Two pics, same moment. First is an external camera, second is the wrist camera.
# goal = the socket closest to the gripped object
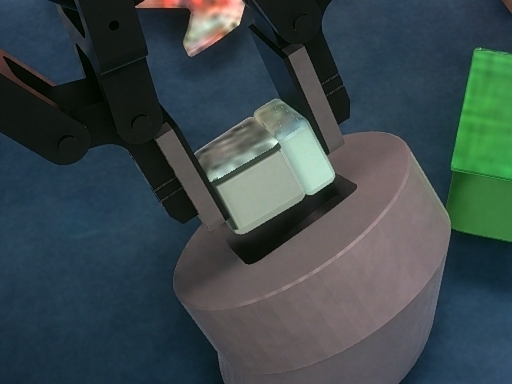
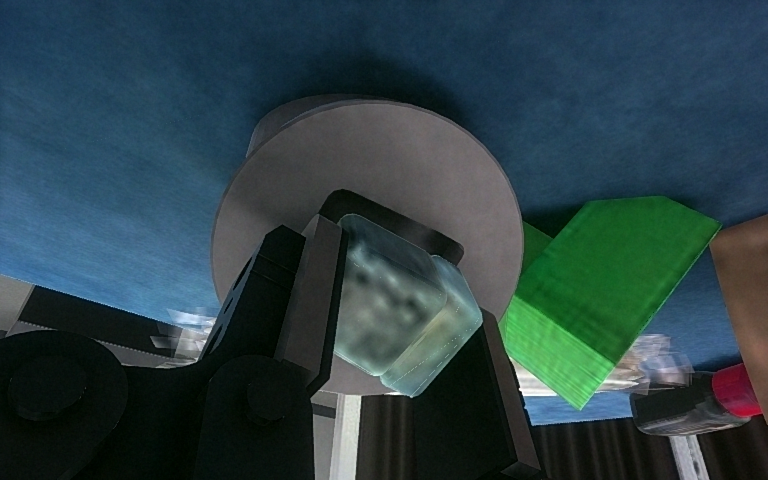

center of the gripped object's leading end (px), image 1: x=276, y=195
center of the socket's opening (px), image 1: x=287, y=214
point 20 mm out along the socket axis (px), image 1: x=251, y=159
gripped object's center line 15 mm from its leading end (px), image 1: x=252, y=153
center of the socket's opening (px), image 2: x=373, y=265
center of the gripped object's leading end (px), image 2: x=377, y=276
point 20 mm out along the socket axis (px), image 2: x=383, y=300
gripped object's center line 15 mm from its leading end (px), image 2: x=385, y=311
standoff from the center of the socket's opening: 6.8 mm
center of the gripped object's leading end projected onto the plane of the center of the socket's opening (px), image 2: x=374, y=265
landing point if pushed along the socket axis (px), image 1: x=288, y=213
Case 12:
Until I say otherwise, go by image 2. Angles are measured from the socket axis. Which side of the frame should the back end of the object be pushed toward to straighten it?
Right
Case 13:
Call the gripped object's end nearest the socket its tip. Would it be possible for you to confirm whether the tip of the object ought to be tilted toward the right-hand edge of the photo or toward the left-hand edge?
It ought to be tilted toward the left-hand edge.
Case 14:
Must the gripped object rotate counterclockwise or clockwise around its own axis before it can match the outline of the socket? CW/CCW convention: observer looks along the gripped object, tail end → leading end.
counterclockwise
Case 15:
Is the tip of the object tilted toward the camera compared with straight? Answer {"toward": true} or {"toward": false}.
{"toward": true}
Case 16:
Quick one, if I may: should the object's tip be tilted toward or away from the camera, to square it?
Away
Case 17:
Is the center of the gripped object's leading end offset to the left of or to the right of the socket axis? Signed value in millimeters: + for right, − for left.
0.2
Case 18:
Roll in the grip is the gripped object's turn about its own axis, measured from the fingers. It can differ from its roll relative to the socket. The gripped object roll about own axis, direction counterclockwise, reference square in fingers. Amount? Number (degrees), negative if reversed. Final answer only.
-1
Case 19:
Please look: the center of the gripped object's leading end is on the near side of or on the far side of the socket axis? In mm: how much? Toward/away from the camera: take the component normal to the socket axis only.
0.2 mm to the far side
